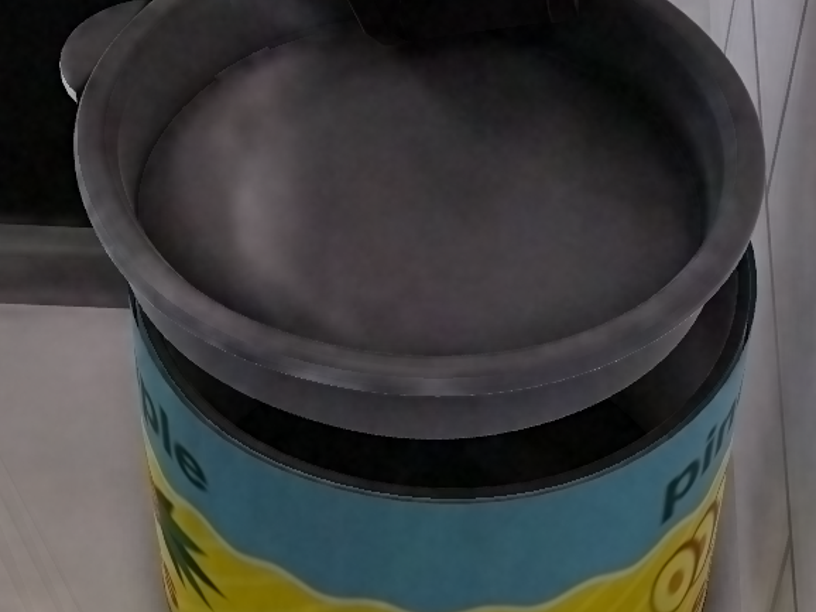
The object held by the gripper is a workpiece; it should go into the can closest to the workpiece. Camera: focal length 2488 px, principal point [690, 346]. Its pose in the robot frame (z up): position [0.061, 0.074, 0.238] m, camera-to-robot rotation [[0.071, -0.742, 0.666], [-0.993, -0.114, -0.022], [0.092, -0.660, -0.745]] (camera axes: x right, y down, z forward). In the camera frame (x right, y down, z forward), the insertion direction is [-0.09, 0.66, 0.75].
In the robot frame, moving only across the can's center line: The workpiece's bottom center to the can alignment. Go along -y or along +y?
-y
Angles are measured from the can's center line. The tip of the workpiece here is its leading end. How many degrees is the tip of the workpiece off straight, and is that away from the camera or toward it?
2°, toward the camera
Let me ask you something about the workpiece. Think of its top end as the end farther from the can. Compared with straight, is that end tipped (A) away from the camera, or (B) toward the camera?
A
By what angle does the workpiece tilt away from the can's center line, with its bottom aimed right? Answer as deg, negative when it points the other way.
-1
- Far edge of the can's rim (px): [449, 62]
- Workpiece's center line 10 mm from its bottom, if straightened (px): [423, 146]
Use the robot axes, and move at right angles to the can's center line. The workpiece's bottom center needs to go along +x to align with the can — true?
Yes
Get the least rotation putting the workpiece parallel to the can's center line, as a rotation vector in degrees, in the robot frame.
[0, -2, 0]
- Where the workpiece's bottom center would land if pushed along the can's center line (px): [421, 281]
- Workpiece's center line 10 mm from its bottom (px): [425, 144]
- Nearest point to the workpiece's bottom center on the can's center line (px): [447, 199]
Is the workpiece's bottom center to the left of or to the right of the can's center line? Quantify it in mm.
Left, 2.5 mm
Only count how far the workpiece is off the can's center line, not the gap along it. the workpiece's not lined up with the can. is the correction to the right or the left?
to the right
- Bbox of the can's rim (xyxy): [145, 62, 735, 487]
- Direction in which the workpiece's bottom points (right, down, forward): [-0.10, 0.68, 0.73]
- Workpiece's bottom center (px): [422, 219]
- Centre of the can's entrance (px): [446, 261]
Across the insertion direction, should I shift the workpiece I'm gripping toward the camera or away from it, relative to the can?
I should shift it away from the camera.
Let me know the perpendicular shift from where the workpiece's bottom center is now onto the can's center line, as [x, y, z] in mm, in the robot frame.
[3.2, -2.1, 0.0]
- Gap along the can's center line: 9.1 mm
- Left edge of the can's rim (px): [146, 253]
